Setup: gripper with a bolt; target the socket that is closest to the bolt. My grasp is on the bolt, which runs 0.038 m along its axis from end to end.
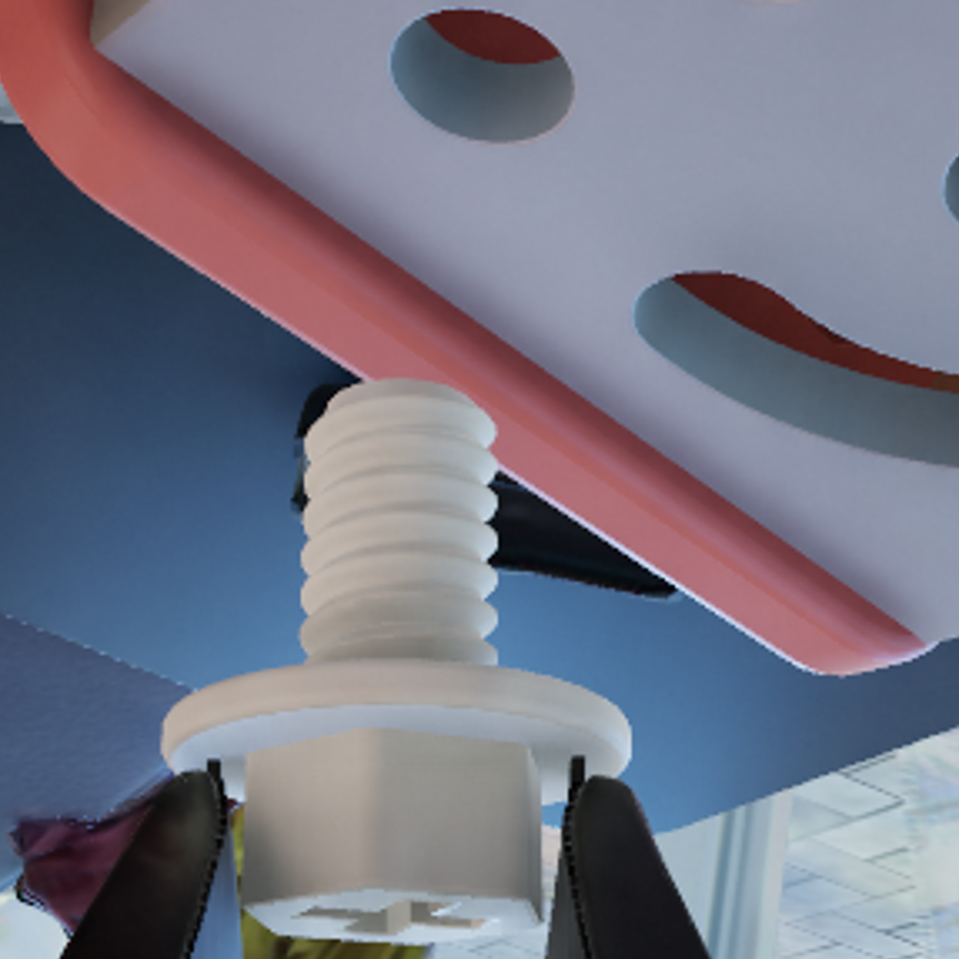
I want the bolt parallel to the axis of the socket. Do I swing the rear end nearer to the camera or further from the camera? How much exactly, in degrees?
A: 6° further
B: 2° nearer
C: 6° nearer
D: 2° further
C
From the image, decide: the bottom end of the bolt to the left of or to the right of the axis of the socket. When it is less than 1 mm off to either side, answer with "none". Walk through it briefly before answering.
Leading end at (406, 410), socket at (481, 79)
Gap along the axis ≈ 32.8 mm
Pushed straight in, it lands at (486, 81)
Its miss has a component of 4.8 px to the right
Scale that way ≈ 12.09 px/mm
Offset = 4.8 / 12.09 = 0.4 mm
Answer: none
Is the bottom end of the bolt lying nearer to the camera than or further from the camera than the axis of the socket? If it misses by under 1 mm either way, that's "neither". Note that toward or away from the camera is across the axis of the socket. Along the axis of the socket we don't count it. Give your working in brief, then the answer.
Leading end at (406, 410), socket at (481, 79)
Gap along the axis ≈ 32.8 mm
Pushed straight in, it lands at (486, 81)
Its miss has a component of 0.7 px further from the camera
Scale that way ≈ 8.27 px/mm
Offset = 0.7 / 8.27 = 0.1 mm
Answer: neither
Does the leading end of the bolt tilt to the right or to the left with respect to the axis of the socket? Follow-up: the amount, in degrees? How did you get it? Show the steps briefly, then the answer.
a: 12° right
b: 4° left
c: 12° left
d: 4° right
Leading end at (406, 410)
30 mm back along its center line: (402, 799)
If it were straight, that would be at (318, 775)
The difference has a component of 88.6 px to the right
At about 14.48 px/mm, that's 88.6 / 14.48 = 6.1 mm
Its rear end leans asin(6.1 / 30) = 12° that way, so its leading end points to the left
Answer: c
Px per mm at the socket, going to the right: 12.1
